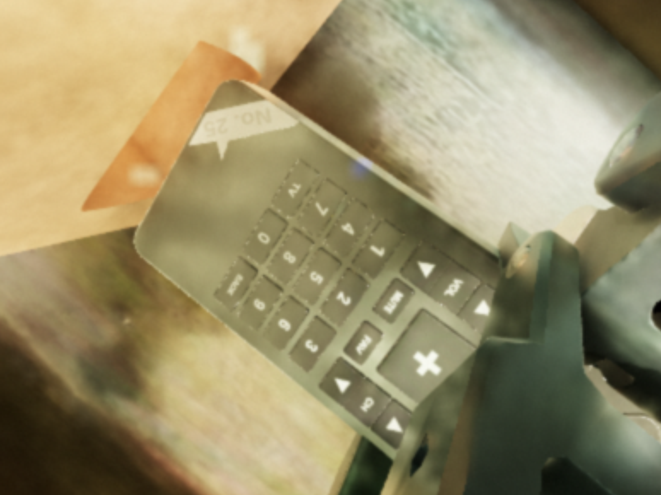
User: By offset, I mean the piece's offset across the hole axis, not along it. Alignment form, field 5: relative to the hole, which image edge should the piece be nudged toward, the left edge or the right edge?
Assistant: Left edge
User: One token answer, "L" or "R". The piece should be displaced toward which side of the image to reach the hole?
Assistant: L
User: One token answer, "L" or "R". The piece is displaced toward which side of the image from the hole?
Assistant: R
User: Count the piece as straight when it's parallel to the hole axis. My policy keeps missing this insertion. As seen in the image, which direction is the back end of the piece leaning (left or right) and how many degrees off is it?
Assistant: Right, 11 degrees
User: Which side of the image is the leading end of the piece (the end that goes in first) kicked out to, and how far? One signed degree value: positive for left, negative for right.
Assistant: 11°
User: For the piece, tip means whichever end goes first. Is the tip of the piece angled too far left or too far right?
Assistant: Too far left
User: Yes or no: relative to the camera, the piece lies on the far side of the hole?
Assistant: Yes
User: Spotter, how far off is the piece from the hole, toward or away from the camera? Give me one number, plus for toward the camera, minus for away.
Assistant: -5.1 mm
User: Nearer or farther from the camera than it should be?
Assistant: farther
